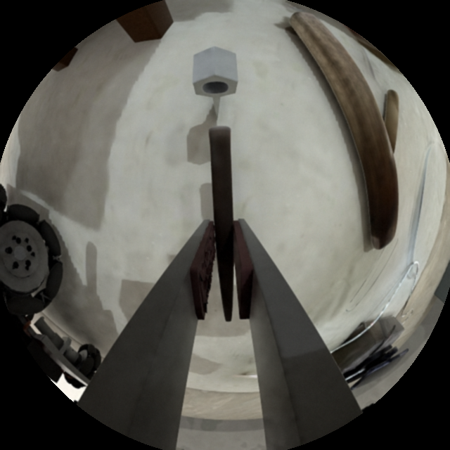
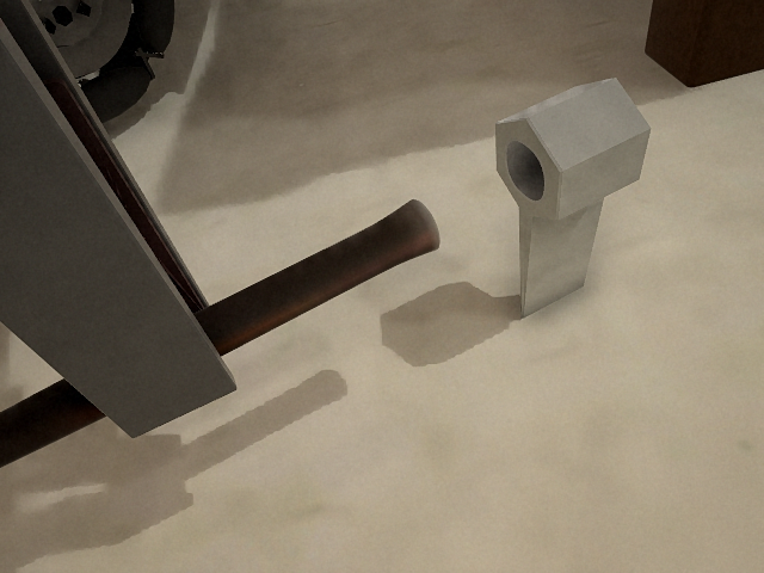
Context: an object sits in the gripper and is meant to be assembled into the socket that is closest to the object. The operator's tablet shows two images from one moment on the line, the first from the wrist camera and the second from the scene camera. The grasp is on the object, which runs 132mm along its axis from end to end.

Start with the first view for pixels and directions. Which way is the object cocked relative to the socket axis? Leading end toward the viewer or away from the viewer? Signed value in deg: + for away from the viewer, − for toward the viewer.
-1
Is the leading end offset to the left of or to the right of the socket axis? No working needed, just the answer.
right
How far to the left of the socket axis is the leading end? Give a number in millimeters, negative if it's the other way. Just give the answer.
-1.6
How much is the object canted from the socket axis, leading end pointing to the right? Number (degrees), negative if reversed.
-1
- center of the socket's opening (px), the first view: x=215, y=87
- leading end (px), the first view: x=219, y=127
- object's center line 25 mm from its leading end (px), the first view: x=221, y=174
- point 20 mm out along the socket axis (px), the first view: x=216, y=118
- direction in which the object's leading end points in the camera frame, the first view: [-0.04, -0.95, -0.31]
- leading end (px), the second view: x=429, y=221
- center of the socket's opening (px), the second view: x=524, y=171
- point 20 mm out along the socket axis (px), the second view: x=447, y=208
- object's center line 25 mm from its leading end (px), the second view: x=325, y=275
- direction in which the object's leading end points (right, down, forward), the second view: [0.88, -0.46, 0.16]
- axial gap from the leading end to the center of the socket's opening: 25.2 mm
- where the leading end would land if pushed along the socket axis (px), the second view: x=529, y=174
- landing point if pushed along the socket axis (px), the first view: x=218, y=87
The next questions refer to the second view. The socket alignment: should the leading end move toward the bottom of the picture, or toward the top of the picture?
up
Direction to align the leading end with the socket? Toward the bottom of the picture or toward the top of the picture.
up
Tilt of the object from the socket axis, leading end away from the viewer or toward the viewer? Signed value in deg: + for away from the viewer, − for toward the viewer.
0
